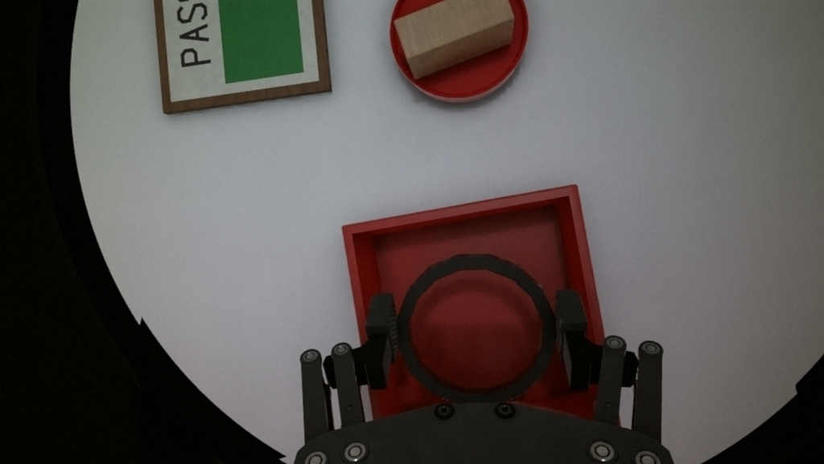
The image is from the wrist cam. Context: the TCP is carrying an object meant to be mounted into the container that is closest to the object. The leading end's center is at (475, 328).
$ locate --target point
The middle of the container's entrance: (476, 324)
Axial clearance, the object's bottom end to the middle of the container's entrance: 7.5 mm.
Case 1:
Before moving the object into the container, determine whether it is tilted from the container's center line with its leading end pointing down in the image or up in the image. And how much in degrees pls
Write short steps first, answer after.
Leading end at (475, 328)
10 mm back along its center line: (475, 338)
If it were straight, that would be at (474, 332)
The difference has a component of 6.1 px down in the image
At about 2.89 px/mm, that's 6.1 / 2.89 = 2.1 mm
Its tail end leans asin(2.1 / 10) = 12° that way, so its leading end points up in the image
Final answer: 12° up

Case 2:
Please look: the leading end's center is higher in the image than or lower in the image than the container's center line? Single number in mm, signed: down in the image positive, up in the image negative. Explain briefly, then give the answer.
Leading end at (475, 328), container at (476, 324)
Gap along the axis ≈ 7.5 mm
Pushed straight in, it lands at (475, 325)
Its miss has a component of 0.9 px down in the image
Scale that way ≈ 2.65 px/mm
Offset = 0.9 / 2.65 = 0.3 mm
Final answer: 0.3
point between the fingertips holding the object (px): (474, 307)
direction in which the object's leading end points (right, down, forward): [0.12, -0.19, 0.97]
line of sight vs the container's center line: 8°
